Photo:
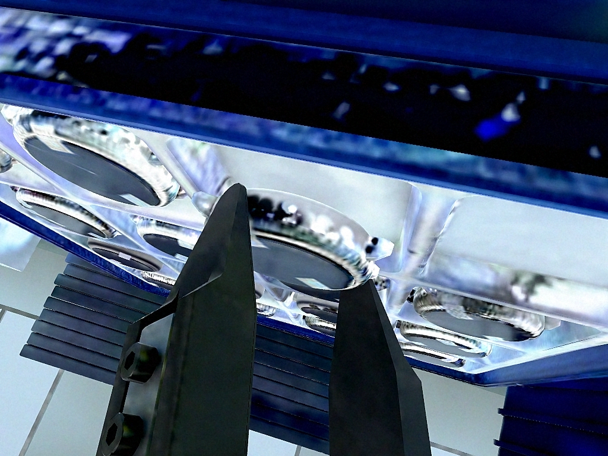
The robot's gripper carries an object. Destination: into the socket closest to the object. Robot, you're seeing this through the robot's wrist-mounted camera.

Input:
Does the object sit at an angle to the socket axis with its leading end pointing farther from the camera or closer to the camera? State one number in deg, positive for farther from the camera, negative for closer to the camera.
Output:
+1
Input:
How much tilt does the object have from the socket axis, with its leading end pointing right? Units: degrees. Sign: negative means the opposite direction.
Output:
-1
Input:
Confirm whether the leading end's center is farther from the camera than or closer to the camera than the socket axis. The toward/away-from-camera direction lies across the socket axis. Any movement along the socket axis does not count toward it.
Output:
farther
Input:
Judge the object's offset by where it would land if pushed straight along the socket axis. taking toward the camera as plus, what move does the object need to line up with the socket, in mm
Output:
+2 mm
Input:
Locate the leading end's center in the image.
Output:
(296,222)
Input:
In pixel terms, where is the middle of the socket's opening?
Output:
(301,218)
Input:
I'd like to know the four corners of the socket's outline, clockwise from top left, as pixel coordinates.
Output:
(156,132), (428,186), (399,276), (234,235)
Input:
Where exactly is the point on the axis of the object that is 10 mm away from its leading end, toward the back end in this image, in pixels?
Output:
(286,256)
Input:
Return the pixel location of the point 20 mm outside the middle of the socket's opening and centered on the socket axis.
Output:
(278,289)
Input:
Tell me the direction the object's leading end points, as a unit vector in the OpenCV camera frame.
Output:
[0.27, -0.90, 0.34]
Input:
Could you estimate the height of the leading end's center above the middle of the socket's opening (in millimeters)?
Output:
1
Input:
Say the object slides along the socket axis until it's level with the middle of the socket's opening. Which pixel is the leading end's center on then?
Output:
(297,219)
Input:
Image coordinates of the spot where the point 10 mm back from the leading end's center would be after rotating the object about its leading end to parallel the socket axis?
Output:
(285,256)
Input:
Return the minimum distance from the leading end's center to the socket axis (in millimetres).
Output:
2
